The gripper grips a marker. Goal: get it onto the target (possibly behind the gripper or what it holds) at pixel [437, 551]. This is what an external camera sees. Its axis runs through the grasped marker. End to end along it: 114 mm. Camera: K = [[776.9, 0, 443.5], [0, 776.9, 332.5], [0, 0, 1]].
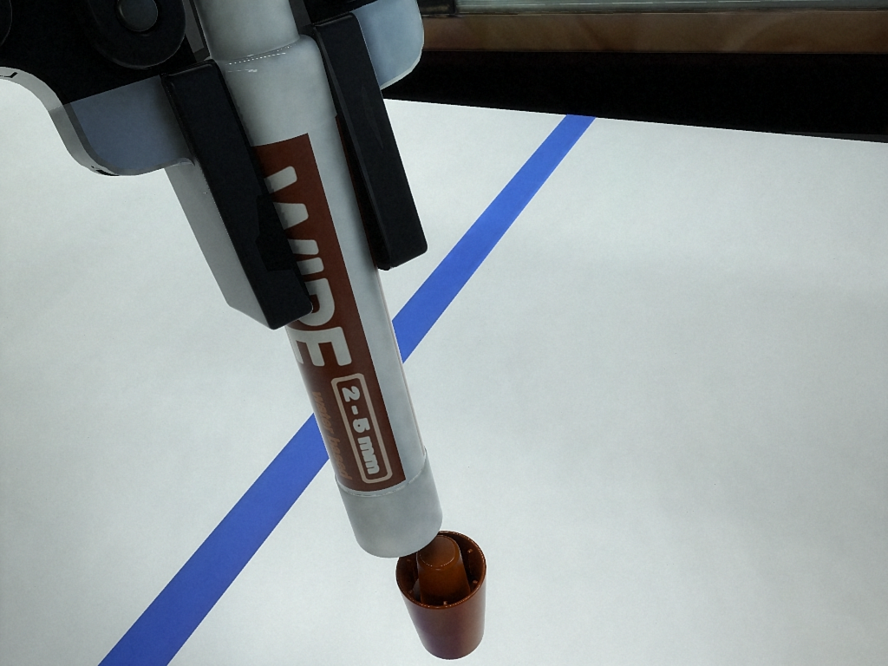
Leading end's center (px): (399, 524)
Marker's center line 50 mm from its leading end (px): (334, 308)
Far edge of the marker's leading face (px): (394, 494)
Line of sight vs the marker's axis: 47°
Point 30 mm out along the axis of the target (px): (418, 447)
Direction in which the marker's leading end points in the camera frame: [0.19, 0.84, 0.51]
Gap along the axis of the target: 5.9 mm
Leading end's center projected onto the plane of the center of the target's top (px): (403, 542)
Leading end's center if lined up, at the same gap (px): (434, 532)
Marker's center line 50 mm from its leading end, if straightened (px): (354, 326)

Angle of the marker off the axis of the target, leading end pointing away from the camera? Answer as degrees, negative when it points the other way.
-8

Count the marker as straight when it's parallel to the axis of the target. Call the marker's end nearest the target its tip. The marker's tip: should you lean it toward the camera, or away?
away

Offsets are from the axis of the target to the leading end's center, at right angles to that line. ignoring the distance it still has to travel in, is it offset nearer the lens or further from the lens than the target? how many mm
further from the lens, 4.0 mm
